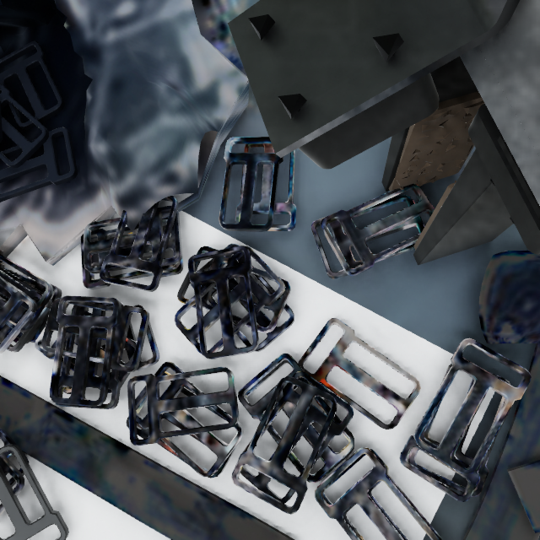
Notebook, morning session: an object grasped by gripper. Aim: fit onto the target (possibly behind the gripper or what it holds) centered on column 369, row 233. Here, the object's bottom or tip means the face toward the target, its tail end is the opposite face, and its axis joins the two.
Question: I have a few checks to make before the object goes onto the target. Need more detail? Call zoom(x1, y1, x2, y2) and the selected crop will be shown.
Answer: zoom(260, 140, 520, 400)
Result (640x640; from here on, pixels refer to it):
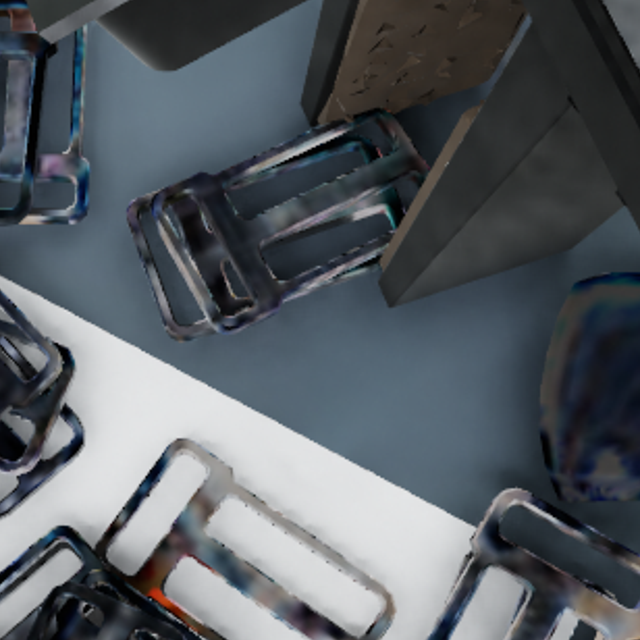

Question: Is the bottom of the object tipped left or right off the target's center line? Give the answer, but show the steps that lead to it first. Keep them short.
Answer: Bottom at (299, 214)
10 mm back along its center line: (310, 184)
If it were straight, that would be at (303, 186)
The difference has a component of 6.8 px right
At about 8.05 px/mm, that's 6.8 / 8.05 = 0.8 mm
Its tail end leans asin(0.8 / 10) = 5° that way, so its bottom points left
Answer: Left

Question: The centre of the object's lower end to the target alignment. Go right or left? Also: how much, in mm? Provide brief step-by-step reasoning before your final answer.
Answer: Bottom at (299, 214), target at (269, 229)
Gap along the axis ≈ 2.0 mm
Pushed straight on, it lands at (298, 220)
Its miss has a component of 27.3 px right
Scale that way ≈ 7.49 px/mm
Offset = 27.3 / 7.49 = 3.6 mm
Answer: Left, 3.6 mm

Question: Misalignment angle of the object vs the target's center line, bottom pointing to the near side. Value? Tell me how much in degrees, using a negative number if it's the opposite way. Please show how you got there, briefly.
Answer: Bottom at (299, 214)
10 mm back along its center line: (310, 184)
If it were straight, that would be at (303, 186)
The difference has a component of 2.2 px to the far side
At about 7.32 px/mm, that's 2.2 / 7.32 = 0.3 mm
Its tail end leans asin(0.3 / 10) = 2° that way, so its bottom points to the near side
Answer: 2

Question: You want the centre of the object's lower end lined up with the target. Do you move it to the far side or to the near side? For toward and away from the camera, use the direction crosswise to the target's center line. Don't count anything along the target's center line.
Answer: Near side

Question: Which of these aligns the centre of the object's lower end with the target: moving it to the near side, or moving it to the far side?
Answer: Near side
